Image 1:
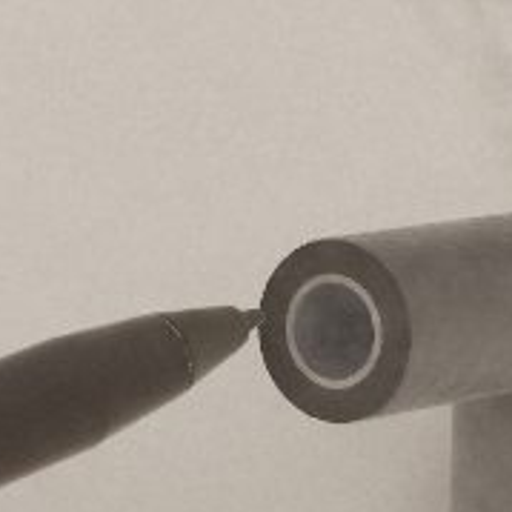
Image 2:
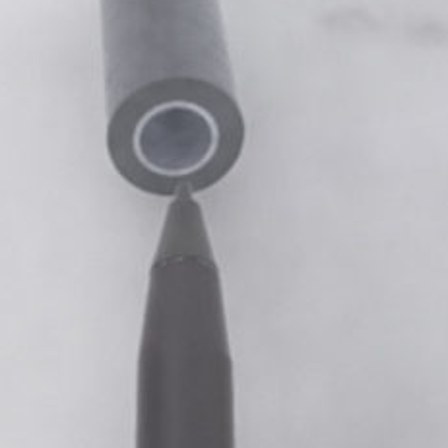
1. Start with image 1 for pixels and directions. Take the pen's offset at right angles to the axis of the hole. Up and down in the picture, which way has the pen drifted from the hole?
Up
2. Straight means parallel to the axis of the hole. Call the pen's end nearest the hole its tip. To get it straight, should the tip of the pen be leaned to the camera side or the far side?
Lean it 12° to the far side.
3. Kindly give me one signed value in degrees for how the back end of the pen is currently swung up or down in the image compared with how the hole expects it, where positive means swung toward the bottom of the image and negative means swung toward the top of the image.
+10°
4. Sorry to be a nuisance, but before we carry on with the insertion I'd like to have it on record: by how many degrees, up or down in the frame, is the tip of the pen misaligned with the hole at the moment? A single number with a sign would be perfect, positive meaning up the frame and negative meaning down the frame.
+10°
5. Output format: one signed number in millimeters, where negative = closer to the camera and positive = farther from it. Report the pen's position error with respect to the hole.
-1.6
